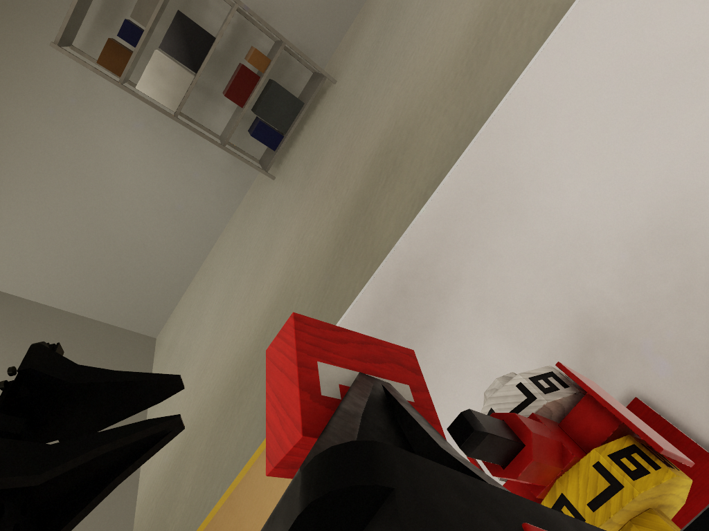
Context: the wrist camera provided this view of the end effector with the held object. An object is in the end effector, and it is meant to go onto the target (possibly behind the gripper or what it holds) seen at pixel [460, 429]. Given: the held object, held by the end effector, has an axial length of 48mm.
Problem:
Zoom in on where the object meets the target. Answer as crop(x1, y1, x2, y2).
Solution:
crop(270, 300, 500, 530)
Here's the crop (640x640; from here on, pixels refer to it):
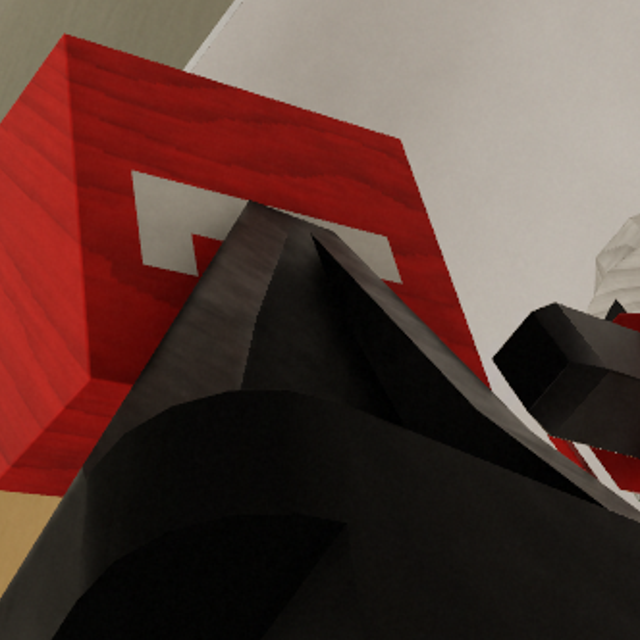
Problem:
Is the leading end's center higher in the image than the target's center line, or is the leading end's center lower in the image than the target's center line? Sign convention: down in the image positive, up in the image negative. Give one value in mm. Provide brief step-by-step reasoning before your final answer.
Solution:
Leading end at (401, 319), target at (529, 359)
Gap along the axis ≈ 24.7 mm
Pushed straight on, it lands at (529, 358)
Its miss has a component of 0.3 px up in the image
Scale that way ≈ 8.14 px/mm
Offset = 0.3 / 8.14 = 0.0 mm
Answer: 0.0
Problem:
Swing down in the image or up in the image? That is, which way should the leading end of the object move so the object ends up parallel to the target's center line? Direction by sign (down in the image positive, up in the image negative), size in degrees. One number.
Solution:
3
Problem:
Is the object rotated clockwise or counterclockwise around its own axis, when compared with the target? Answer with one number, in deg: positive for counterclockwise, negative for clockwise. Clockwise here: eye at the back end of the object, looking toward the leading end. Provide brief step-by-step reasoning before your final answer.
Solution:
Across its leading end, its midline runs from (358, 182) to (455, 493)
Matched to the target, that would run from (344, 199) to (475, 475)
So it's rolled about 9° clockwise
Answer: -9
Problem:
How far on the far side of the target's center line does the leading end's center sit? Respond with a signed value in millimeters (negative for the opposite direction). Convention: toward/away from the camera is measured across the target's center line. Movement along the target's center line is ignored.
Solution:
0.0
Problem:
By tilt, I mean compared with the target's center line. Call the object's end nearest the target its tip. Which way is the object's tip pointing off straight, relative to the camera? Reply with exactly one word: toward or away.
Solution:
toward
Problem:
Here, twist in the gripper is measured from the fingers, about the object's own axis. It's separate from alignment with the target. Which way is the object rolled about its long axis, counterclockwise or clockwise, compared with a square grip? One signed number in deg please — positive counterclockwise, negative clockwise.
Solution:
-12
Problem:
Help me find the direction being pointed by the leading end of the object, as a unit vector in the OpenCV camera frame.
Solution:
[0.83, 0.34, 0.45]
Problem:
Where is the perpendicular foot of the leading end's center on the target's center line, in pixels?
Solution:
(401, 320)
